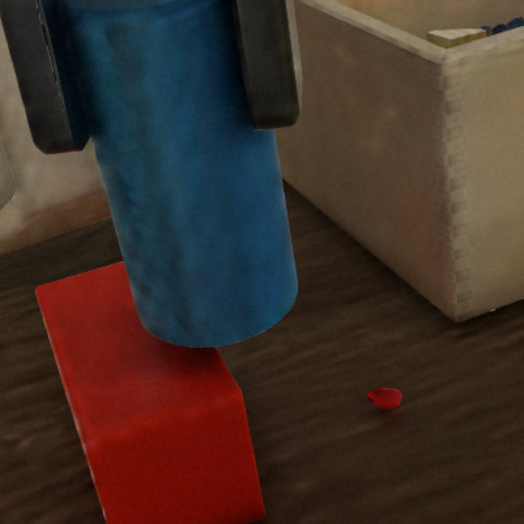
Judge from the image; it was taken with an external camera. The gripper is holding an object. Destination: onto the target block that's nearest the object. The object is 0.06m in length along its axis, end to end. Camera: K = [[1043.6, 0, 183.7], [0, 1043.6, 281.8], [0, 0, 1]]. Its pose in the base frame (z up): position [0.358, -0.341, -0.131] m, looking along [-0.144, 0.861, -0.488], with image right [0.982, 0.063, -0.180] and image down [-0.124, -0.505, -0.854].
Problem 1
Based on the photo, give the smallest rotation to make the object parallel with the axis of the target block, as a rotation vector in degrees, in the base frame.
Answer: [-4, 0, 0]
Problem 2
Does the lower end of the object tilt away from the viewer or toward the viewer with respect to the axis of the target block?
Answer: Away
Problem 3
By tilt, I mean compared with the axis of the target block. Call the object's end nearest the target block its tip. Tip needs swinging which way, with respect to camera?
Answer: Toward the camera.
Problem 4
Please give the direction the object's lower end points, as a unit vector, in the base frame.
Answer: [0.00, 0.07, -1.00]
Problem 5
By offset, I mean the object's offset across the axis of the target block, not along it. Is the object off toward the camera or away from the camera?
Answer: toward the camera
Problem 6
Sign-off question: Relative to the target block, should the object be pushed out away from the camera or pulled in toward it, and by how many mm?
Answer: Out away from the camera, 6 mm
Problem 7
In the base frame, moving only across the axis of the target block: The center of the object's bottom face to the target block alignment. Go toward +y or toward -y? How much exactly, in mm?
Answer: +y, 3 mm
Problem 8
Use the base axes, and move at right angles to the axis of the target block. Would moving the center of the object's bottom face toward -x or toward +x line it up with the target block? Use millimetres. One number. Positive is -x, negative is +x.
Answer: 19
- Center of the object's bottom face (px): (217, 298)
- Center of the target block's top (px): (125, 331)
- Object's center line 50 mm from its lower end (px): (164, 38)
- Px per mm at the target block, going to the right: 5.3
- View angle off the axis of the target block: 59 degrees
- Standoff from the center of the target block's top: 6 mm
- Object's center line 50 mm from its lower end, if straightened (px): (165, 30)
